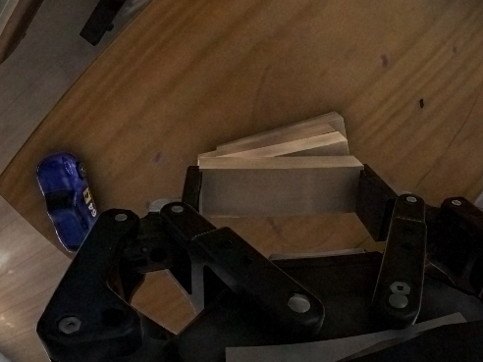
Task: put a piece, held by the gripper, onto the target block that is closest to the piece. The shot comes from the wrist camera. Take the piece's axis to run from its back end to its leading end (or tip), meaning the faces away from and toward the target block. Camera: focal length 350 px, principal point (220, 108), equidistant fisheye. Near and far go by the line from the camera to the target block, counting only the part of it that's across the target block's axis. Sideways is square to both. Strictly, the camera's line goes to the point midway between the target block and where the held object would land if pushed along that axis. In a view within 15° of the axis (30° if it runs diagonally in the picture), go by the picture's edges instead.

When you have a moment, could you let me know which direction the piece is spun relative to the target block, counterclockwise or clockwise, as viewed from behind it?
Clockwise
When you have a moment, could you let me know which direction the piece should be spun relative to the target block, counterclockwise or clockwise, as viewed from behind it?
Counterclockwise
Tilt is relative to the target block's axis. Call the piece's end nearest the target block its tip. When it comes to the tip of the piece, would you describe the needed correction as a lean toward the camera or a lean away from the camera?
Toward
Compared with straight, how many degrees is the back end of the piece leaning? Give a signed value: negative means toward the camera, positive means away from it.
-2°
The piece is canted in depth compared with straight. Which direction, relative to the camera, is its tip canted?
Away from the camera
